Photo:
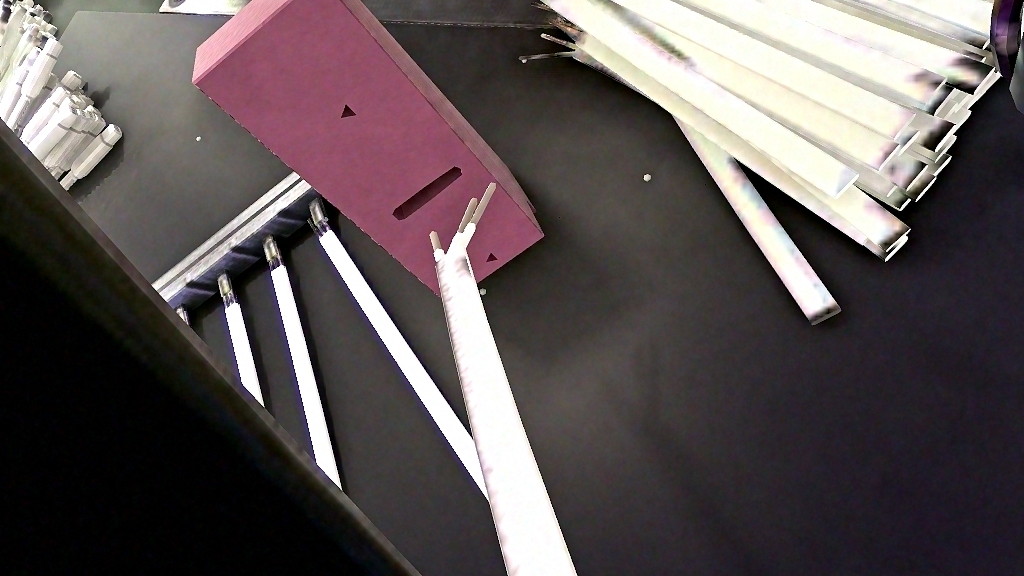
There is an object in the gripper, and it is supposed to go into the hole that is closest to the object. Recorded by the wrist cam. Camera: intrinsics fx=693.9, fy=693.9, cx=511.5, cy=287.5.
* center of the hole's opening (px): [427, 193]
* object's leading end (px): [463, 210]
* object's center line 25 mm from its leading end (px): [478, 246]
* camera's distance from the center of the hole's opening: 21.7 cm
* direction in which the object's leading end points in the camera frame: [-0.21, -0.45, 0.87]
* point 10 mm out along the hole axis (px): [433, 211]
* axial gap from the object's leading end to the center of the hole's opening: 24.7 mm
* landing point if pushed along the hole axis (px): [445, 163]
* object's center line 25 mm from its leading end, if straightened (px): [484, 266]
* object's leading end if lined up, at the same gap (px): [443, 241]
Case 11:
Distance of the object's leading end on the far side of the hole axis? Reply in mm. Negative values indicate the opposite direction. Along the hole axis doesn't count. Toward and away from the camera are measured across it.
-8.0
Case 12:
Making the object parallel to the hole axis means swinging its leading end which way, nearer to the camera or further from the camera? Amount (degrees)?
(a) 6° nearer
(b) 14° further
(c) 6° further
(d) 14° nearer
d
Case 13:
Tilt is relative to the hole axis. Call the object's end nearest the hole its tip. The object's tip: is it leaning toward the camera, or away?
away
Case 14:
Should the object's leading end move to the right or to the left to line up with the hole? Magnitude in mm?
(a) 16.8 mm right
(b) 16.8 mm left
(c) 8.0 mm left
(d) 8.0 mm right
c
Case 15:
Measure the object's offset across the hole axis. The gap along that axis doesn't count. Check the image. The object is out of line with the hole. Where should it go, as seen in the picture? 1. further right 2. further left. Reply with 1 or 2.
2
